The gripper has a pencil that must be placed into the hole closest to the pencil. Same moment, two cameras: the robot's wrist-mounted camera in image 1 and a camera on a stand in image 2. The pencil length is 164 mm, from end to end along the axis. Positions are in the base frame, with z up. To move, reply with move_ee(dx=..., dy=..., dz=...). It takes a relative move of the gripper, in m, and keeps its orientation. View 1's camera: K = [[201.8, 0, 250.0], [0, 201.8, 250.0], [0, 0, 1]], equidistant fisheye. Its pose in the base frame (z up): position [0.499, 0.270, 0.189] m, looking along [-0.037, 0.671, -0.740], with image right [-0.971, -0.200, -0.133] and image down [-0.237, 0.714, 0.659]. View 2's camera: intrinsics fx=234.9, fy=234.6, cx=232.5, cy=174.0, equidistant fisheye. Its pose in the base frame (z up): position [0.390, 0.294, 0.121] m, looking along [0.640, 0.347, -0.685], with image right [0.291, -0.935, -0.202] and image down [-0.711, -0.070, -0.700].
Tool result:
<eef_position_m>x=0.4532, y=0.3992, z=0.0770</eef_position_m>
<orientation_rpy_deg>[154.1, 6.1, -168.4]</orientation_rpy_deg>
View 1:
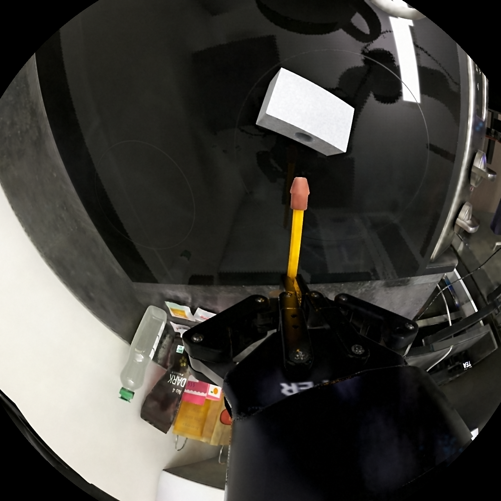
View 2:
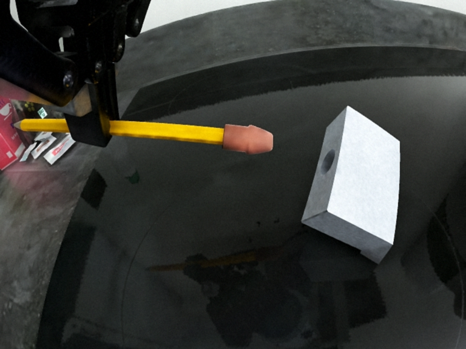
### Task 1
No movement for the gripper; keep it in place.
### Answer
move_ee(dx=0.0000, dy=0.0000, dz=0.0000)

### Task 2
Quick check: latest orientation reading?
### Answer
[154.1, 6.1, -168.4]
